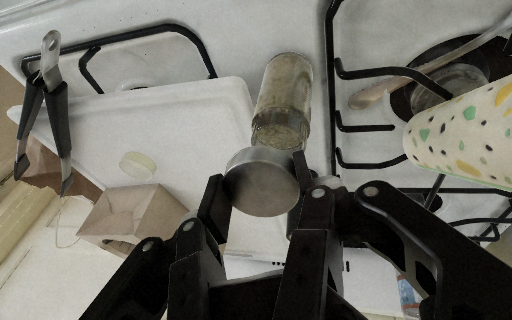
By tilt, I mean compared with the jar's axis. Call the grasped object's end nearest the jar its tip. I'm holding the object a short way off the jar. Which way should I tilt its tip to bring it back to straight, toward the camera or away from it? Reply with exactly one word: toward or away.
toward

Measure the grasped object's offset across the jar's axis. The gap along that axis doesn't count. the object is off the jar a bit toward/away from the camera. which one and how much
toward, 3.1 mm

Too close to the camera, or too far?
Too close.

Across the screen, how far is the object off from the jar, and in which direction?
6.5 mm to the left
